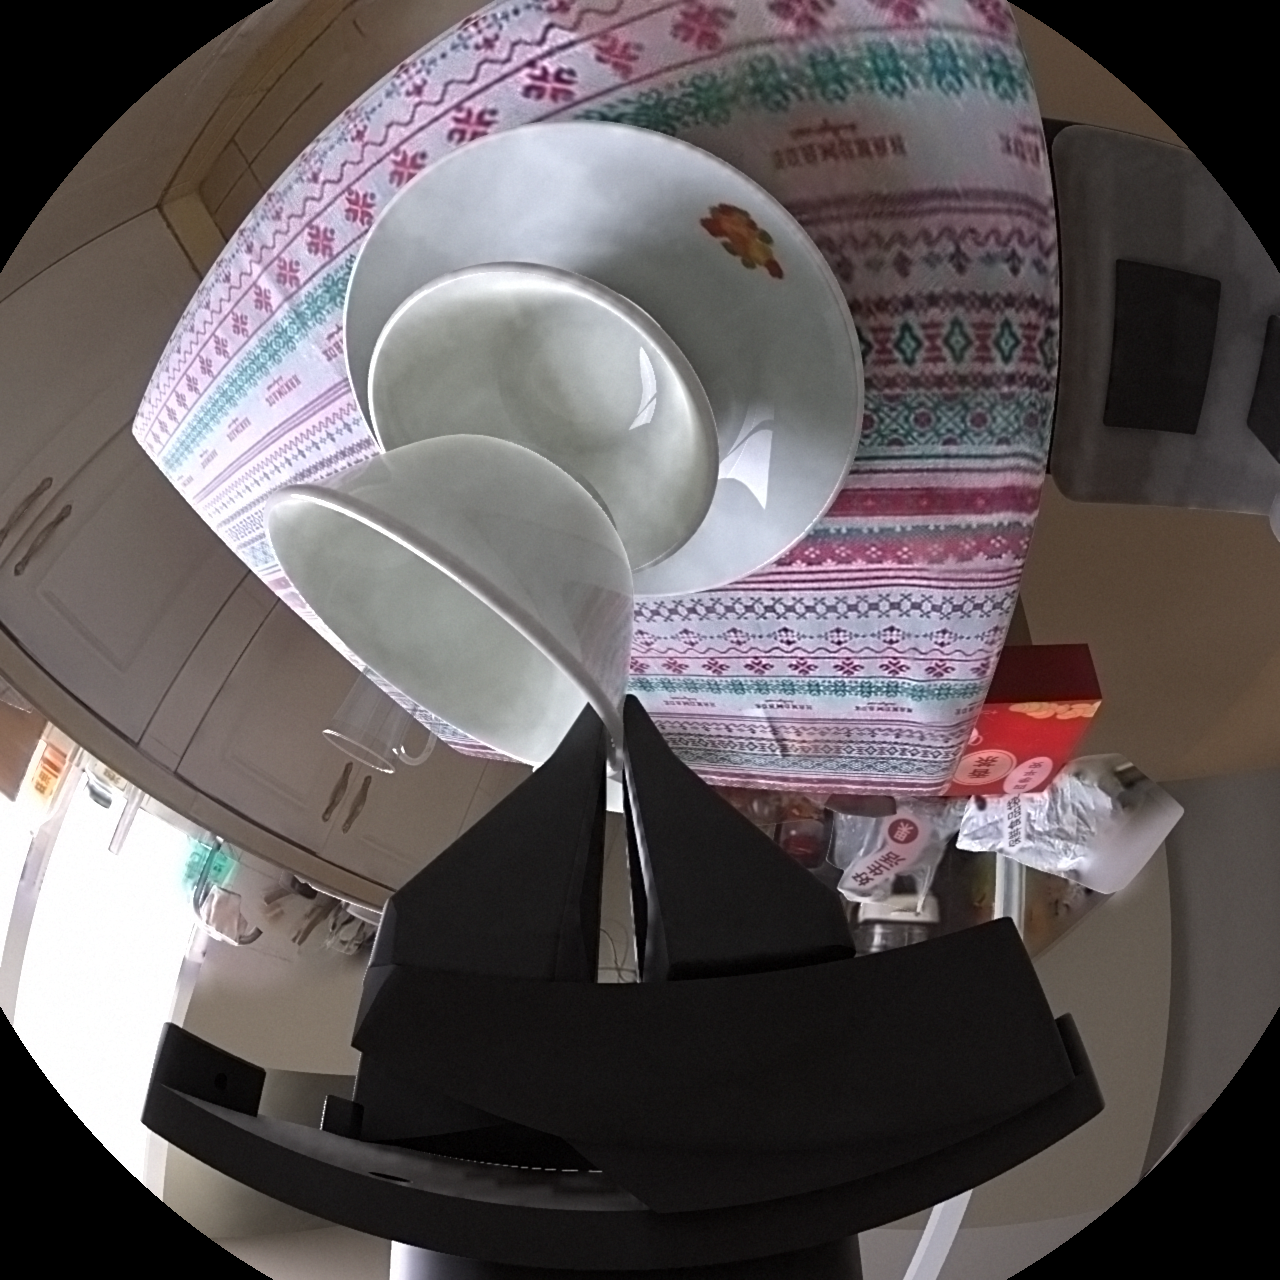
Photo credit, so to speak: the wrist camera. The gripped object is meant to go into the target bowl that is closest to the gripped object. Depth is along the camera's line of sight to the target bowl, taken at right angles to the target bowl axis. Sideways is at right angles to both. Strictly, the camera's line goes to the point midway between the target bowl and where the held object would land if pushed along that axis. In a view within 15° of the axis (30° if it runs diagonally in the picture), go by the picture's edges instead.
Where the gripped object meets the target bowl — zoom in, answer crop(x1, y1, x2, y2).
crop(300, 100, 940, 740)
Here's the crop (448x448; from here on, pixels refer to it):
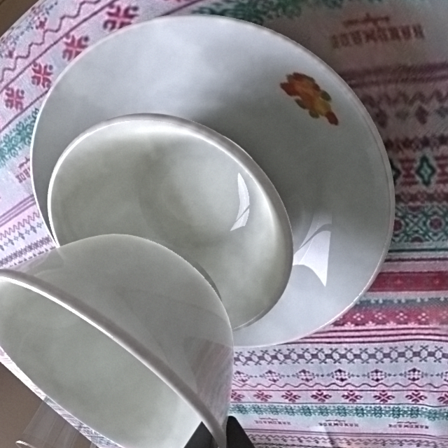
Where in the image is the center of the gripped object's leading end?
(165, 291)
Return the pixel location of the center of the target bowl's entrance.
(155, 245)
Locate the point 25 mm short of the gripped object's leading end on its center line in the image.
(131, 333)
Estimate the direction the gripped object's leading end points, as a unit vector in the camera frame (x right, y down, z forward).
[0.41, -0.77, 0.49]
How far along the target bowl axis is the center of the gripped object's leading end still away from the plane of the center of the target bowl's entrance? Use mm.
7 mm
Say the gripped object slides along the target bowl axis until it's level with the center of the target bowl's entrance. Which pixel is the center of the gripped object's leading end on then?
(171, 280)
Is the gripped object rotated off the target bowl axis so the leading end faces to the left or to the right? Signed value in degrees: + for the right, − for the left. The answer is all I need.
7
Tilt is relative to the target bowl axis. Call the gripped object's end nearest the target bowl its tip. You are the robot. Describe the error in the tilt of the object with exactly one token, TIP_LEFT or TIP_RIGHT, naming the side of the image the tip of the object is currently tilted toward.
TIP_RIGHT
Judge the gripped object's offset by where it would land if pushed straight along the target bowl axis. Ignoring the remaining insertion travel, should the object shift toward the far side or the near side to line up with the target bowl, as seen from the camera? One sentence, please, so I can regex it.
It should shift toward the near side.
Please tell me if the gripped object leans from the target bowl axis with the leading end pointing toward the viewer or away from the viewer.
Toward
